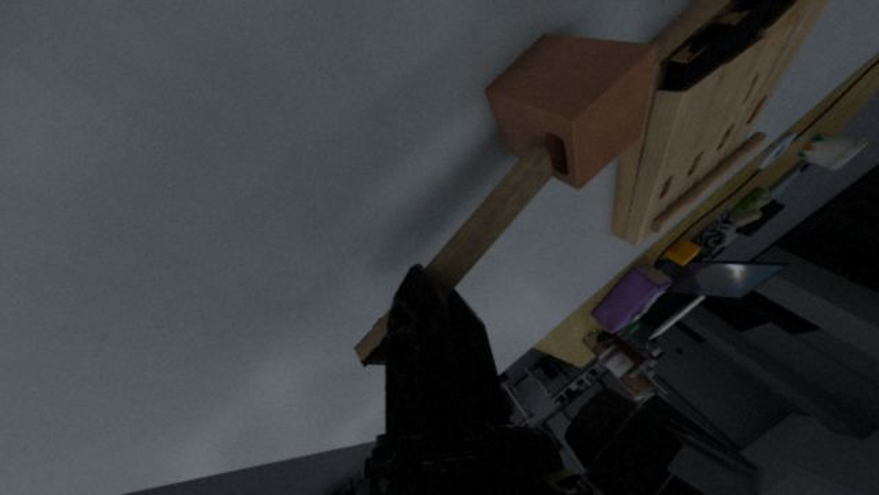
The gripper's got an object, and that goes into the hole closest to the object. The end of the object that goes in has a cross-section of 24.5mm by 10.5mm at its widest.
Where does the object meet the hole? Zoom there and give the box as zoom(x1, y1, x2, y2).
zoom(360, 80, 600, 320)
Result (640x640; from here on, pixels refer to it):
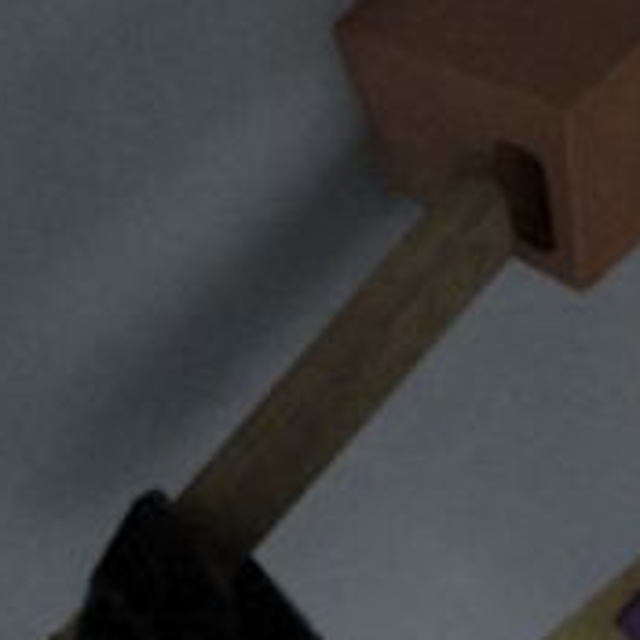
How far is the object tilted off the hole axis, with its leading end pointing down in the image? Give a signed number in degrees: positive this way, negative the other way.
-7
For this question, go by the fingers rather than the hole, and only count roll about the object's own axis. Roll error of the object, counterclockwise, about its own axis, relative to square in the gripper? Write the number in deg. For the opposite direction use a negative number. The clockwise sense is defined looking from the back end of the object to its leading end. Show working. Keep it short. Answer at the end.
Across its leading end, its midline runs from (468, 203) to (512, 221)
Square in the fingers, that would run from (469, 207) to (511, 218)
So it's rolled about 12° clockwise
So: -12
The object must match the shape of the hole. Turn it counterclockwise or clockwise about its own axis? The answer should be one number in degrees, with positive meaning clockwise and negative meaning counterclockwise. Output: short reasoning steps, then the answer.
Across its leading end, its midline runs from (468, 203) to (512, 221)
Matched to the hole, that would run from (468, 205) to (512, 220)
So it's rolled about 4° clockwise
So: -4
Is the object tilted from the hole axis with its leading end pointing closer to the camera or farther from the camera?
farther
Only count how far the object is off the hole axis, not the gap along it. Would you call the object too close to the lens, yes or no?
No
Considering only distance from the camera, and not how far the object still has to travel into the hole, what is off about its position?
It is too far from the camera
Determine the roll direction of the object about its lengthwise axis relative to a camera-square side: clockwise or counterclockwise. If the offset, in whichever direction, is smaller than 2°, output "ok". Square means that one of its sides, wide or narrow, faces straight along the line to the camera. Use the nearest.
counterclockwise
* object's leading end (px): (490, 212)
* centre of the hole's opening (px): (525, 200)
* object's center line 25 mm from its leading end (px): (406, 308)
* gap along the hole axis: 1.2 mm
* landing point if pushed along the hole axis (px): (494, 208)
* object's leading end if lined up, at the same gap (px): (520, 204)
